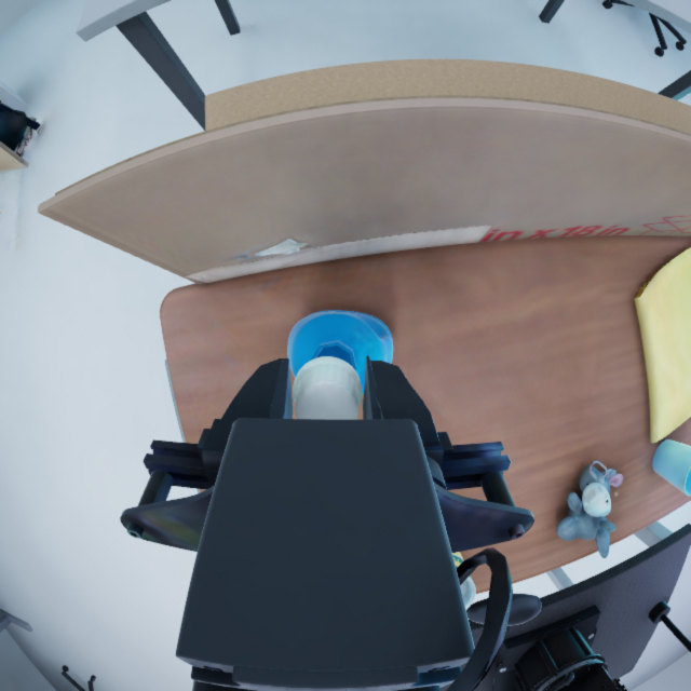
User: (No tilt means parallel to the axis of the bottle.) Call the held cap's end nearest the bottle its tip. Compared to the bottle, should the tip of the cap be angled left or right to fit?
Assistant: Right.

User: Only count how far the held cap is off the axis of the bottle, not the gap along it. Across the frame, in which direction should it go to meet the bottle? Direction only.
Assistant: right

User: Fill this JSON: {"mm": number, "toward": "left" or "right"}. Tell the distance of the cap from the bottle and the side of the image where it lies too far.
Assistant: {"mm": 1.1, "toward": "left"}

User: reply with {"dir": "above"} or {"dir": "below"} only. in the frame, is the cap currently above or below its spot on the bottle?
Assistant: {"dir": "below"}

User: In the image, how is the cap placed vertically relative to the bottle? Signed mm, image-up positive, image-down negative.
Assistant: -6.2 mm

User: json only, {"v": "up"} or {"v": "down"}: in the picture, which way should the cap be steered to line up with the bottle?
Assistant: {"v": "up"}

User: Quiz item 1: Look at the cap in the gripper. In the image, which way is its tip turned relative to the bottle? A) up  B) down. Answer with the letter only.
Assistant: A
